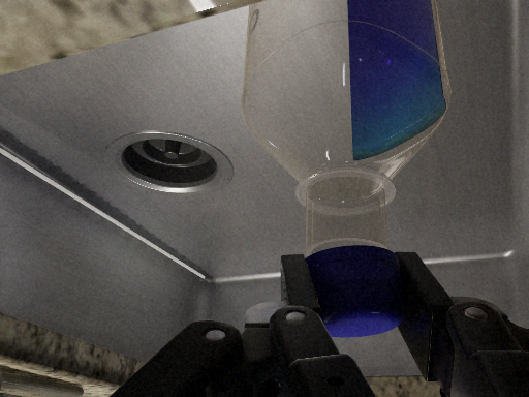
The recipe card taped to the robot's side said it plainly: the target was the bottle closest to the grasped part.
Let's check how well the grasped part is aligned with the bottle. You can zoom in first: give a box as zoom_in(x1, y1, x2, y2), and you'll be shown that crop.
zoom_in(270, 180, 430, 340)
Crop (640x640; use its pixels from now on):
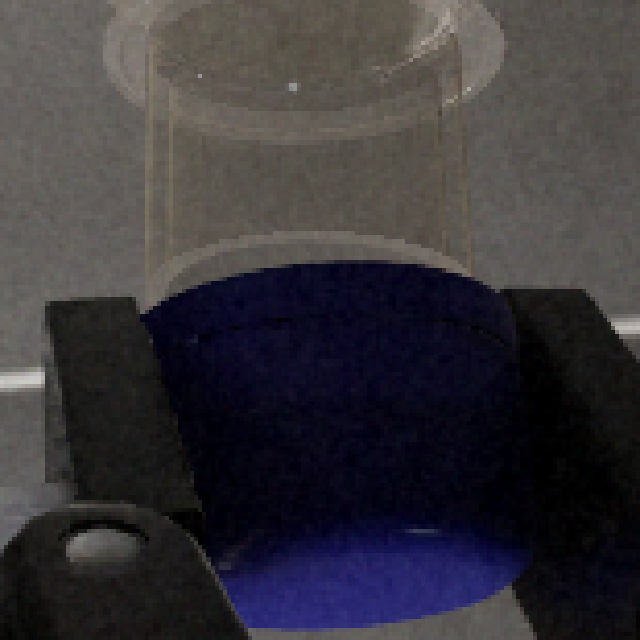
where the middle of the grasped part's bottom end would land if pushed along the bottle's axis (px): (313, 304)
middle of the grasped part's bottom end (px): (314, 334)
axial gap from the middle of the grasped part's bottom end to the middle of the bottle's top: 2.5 mm
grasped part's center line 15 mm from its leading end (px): (334, 526)
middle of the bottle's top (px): (307, 296)
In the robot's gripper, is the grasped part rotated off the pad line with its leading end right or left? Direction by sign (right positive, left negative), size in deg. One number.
0
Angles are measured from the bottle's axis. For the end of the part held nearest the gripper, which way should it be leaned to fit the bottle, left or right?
left
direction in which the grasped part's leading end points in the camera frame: [-0.03, -0.89, 0.46]
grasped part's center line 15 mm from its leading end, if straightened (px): (319, 526)
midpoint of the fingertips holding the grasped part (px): (303, 403)
